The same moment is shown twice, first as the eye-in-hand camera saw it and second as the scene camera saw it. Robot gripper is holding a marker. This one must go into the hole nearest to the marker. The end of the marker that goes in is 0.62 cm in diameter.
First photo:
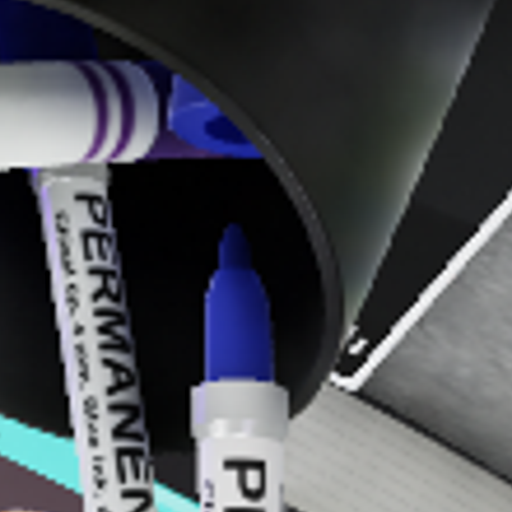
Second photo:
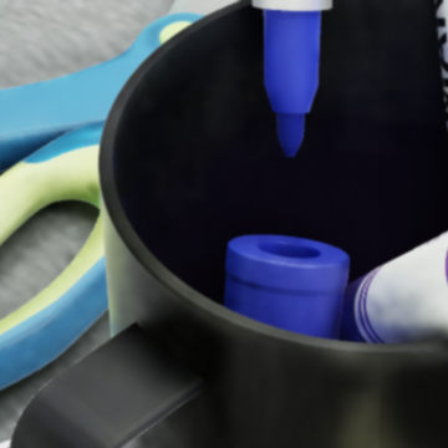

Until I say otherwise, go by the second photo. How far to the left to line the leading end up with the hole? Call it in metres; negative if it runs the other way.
-0.001
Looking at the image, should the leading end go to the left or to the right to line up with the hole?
Right
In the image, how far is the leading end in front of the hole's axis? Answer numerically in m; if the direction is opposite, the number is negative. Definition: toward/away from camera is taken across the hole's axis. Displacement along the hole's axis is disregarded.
0.002
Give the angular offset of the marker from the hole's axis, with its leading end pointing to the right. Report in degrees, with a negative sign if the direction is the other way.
5
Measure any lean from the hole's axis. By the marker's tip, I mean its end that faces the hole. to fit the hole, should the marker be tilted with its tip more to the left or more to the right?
left
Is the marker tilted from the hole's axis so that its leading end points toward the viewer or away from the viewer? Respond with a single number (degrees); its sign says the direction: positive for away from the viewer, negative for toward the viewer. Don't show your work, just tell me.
-3
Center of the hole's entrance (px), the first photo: (241, 131)
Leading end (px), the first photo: (233, 225)
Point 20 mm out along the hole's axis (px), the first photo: (232, 266)
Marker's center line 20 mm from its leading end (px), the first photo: (238, 370)
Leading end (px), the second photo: (290, 156)
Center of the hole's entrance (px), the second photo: (289, 249)
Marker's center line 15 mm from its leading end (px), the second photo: (292, 59)
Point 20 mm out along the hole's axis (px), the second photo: (303, 123)
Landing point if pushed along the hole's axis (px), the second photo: (279, 251)
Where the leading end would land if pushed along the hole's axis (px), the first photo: (239, 123)
